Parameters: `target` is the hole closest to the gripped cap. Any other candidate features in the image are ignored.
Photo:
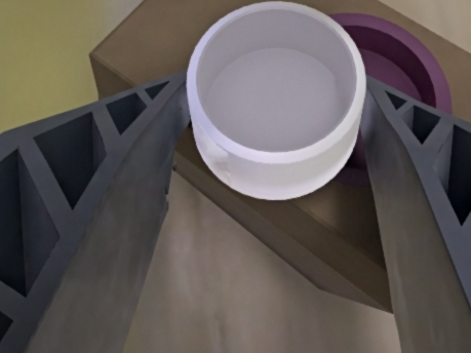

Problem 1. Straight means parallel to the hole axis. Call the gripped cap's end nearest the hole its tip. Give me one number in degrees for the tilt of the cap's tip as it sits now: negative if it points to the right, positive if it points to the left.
-3°
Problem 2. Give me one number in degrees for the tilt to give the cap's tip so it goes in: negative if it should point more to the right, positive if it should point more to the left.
+3°
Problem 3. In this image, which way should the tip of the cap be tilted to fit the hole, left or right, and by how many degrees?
Left, 3 degrees
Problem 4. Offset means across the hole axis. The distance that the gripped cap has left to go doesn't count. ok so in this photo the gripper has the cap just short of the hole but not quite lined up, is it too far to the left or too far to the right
too far to the left
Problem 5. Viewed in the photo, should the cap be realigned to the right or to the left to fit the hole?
Right
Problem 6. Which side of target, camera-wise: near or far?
Near.
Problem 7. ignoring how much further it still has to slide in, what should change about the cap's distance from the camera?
make it farther
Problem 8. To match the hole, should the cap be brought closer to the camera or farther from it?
Farther
